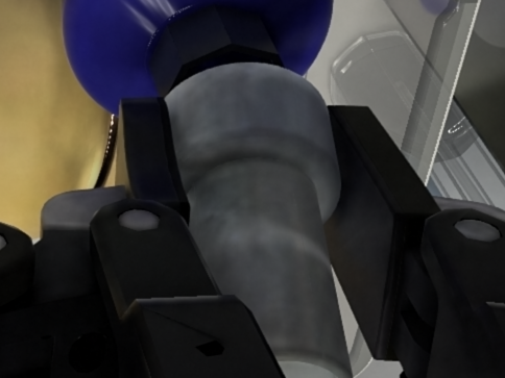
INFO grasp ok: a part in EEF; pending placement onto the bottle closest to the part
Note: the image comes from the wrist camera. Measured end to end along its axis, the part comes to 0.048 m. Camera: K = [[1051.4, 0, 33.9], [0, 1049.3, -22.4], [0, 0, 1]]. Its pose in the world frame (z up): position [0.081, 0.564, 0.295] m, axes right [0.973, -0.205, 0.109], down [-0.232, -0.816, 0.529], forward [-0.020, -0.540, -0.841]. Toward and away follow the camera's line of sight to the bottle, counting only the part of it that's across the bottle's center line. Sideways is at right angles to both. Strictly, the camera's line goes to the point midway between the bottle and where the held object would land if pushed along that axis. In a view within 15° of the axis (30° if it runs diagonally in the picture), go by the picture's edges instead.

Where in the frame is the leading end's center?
(239, 127)

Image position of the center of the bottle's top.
(228, 98)

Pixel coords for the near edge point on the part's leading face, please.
(213, 65)

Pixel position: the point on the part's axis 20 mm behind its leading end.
(258, 224)

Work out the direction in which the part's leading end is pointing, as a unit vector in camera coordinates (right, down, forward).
[0.02, -0.59, 0.81]

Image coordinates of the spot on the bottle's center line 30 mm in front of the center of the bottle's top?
(283, 227)

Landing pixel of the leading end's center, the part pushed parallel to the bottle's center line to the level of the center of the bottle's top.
(223, 88)

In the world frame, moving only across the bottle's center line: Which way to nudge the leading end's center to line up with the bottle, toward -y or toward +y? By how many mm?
2.3 mm -y

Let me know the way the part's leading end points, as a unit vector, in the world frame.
[0.14, 0.04, -0.99]

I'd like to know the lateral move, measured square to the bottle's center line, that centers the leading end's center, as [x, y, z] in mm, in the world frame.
[0.7, -2.3, 0.0]

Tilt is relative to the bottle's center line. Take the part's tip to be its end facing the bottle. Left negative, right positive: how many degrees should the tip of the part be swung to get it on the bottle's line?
-8°

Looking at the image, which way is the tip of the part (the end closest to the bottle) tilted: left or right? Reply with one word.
right

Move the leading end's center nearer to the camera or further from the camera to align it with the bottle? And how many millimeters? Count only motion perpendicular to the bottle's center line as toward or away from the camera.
2.4 mm further

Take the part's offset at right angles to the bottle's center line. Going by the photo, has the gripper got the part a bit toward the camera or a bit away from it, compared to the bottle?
A bit toward the camera, 2.4 mm.

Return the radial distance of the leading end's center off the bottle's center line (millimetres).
2.4
